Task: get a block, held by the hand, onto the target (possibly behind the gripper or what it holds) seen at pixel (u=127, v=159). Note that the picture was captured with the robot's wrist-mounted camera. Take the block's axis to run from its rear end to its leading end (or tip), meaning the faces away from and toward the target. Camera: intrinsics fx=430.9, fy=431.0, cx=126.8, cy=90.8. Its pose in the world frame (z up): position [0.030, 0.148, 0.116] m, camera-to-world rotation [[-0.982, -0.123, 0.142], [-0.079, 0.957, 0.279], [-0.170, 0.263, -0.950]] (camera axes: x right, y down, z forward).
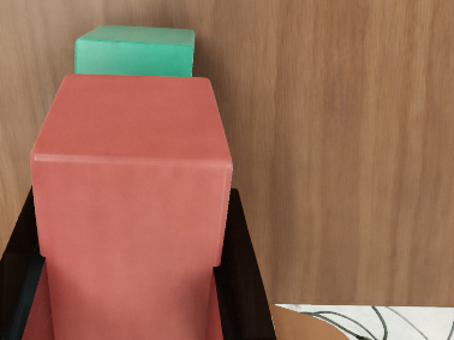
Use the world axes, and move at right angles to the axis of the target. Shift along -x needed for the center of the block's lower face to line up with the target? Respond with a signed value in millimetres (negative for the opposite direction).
-4
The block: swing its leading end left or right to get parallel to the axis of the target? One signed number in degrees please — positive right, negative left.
9
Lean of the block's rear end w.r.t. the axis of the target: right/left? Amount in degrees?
right, 9°
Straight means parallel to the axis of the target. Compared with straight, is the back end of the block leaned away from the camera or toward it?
Away from the camera
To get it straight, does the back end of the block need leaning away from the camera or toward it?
Toward the camera
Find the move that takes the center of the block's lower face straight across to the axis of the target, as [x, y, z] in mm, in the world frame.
[3.7, -3.4, 0.0]
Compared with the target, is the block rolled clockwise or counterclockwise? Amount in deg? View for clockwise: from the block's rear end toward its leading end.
counterclockwise, 1°
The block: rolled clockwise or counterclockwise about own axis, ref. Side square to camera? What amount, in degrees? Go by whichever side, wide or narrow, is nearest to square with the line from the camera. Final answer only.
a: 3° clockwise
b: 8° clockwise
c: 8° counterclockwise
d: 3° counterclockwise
d
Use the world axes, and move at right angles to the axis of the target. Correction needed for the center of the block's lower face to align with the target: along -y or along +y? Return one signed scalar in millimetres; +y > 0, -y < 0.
-3
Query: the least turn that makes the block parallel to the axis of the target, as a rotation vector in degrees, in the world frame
[10, 7, 0]
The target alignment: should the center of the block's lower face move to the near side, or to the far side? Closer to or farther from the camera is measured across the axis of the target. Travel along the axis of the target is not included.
near side
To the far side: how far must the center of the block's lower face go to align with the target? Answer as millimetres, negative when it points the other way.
-2
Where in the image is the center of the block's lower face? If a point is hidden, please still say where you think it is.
(135, 192)
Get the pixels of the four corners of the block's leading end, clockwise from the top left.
(65, 71), (210, 75), (190, 286), (78, 280)
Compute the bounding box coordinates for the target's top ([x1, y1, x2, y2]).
[71, 37, 195, 268]
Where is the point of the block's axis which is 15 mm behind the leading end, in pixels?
(131, 241)
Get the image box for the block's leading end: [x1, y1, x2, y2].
[65, 71, 210, 286]
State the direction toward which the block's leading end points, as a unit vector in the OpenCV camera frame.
[0.07, -0.44, 0.90]
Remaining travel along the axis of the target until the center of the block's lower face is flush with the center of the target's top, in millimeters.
10 mm
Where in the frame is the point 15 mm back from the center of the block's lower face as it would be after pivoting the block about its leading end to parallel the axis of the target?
(123, 229)
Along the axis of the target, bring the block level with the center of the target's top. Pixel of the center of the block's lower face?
(141, 173)
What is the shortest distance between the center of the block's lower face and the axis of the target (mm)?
5 mm
